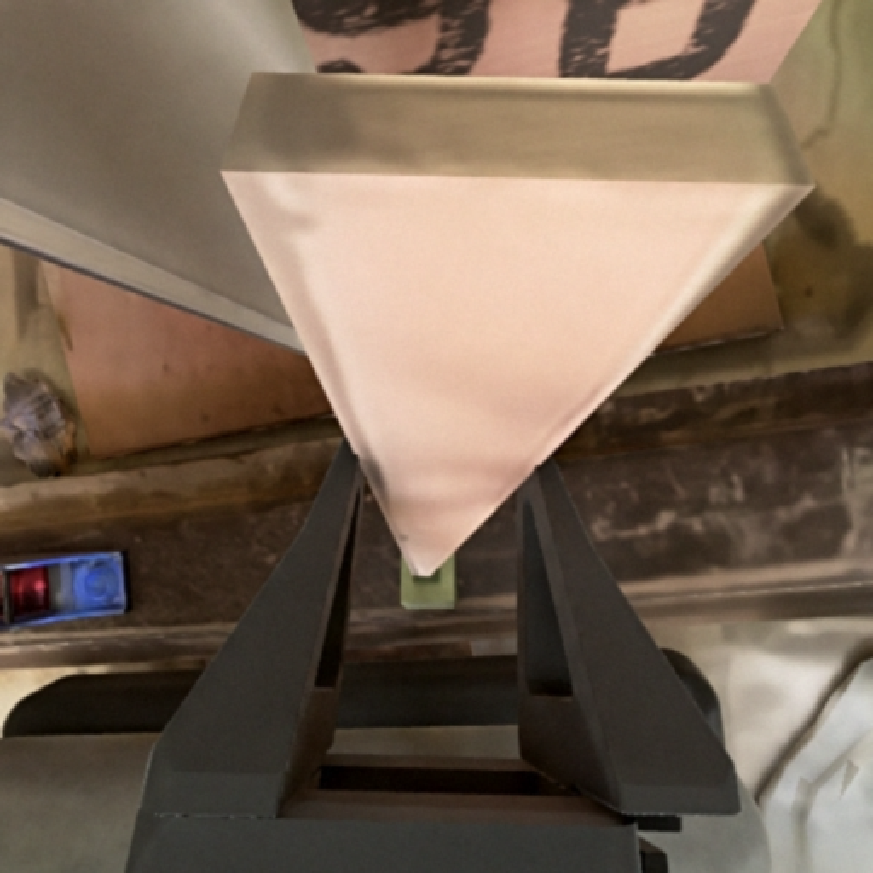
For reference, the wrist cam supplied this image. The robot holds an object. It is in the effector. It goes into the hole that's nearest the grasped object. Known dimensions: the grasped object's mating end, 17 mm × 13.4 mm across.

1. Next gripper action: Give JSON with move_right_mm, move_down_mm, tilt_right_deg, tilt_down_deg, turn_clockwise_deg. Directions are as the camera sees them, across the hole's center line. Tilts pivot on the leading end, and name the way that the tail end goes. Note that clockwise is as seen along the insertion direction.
{"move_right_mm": 0.7, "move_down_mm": -0.3, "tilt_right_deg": -5, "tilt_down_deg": 3, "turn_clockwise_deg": -3}
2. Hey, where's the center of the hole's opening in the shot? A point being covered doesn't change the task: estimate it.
(425, 565)
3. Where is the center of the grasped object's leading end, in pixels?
(422, 557)
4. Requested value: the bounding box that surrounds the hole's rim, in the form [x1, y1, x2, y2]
[412, 548, 439, 583]
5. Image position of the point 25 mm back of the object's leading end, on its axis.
(424, 545)
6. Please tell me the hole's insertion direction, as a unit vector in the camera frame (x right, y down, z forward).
[0.02, 0.39, 0.92]
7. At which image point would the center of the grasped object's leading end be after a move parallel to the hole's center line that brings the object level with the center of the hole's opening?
(424, 566)
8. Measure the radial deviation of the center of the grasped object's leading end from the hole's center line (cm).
0.08
